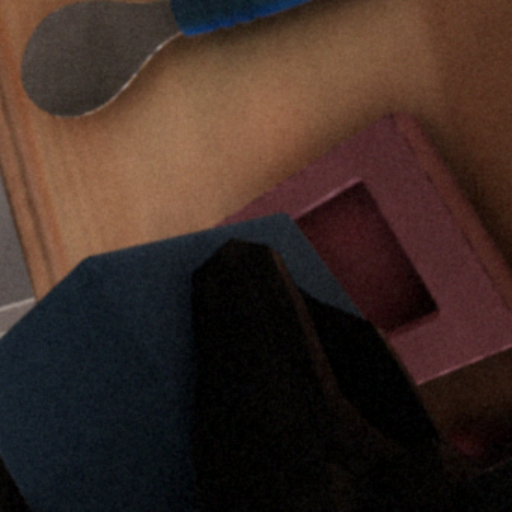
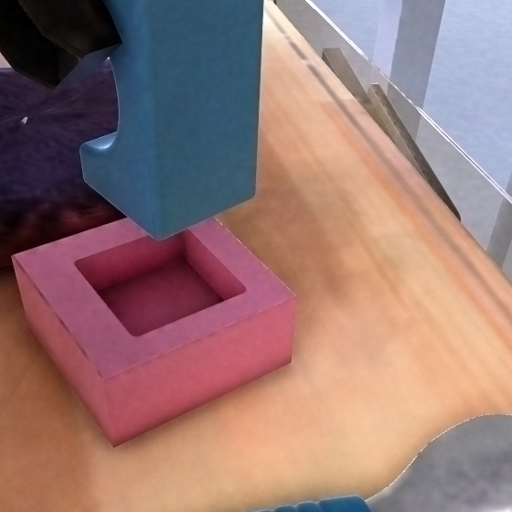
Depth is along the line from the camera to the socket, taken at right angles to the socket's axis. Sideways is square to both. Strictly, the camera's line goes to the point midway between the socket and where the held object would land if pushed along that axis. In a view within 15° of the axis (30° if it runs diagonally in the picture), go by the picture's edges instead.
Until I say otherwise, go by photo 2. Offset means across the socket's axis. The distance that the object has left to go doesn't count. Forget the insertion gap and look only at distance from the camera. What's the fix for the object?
Move it toward the camera.
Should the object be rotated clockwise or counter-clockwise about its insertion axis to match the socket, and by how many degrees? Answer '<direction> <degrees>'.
clockwise 7.1
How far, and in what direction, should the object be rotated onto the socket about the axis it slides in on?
7.1 degrees clockwise
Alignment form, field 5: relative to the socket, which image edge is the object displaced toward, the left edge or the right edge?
Right edge
